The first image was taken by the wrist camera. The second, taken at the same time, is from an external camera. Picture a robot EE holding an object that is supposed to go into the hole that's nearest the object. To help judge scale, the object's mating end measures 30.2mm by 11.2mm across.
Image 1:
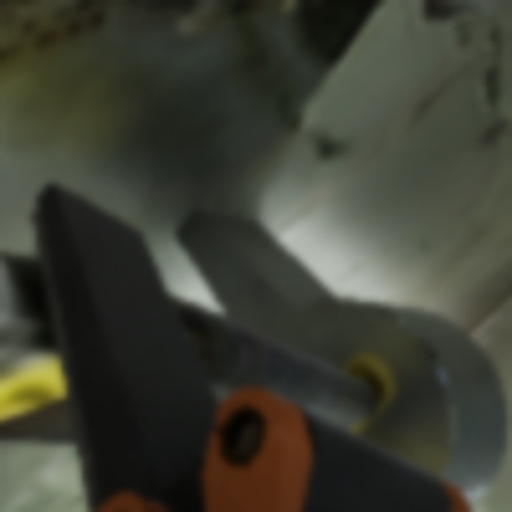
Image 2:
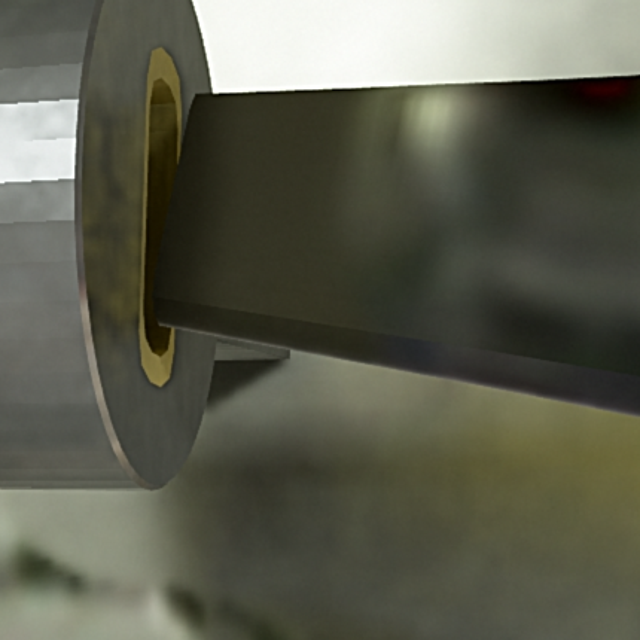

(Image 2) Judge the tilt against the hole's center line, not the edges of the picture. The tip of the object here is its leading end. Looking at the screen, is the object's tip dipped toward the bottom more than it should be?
No

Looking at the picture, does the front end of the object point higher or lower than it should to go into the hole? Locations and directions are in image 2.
higher

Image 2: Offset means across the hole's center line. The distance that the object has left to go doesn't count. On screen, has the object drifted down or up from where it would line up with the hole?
Up
